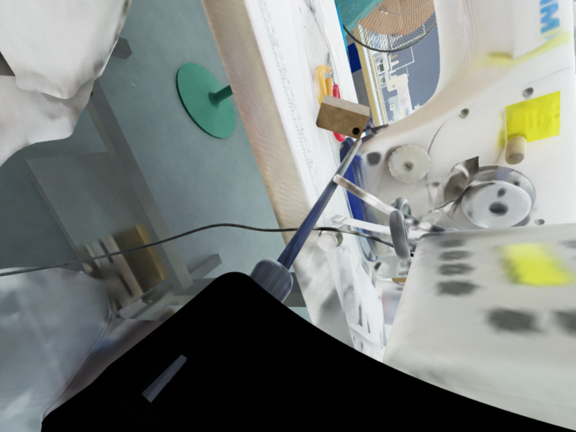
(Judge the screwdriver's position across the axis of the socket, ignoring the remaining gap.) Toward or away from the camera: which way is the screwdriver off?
Away from the camera
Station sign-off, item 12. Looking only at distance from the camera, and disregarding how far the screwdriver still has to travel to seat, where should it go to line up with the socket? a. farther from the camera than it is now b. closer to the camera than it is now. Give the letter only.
b
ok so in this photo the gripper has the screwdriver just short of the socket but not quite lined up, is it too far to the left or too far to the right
too far to the right
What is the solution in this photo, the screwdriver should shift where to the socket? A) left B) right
A
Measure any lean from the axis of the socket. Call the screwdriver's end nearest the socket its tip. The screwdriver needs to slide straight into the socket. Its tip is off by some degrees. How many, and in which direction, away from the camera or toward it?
4.4 degrees, away from the camera.
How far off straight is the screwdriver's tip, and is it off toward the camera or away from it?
4.4°, away from the camera
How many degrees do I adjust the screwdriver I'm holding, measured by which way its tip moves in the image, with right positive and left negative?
-9.0°
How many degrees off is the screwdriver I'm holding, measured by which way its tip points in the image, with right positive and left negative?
9.0°
